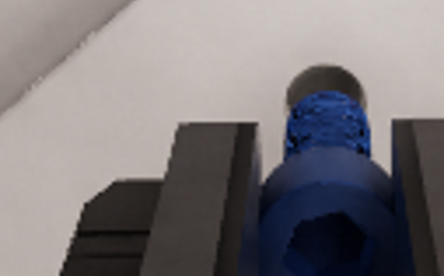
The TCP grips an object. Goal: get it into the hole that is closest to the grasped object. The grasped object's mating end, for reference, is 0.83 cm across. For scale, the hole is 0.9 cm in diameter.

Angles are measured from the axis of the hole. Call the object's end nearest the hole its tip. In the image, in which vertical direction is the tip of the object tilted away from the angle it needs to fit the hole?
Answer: Up
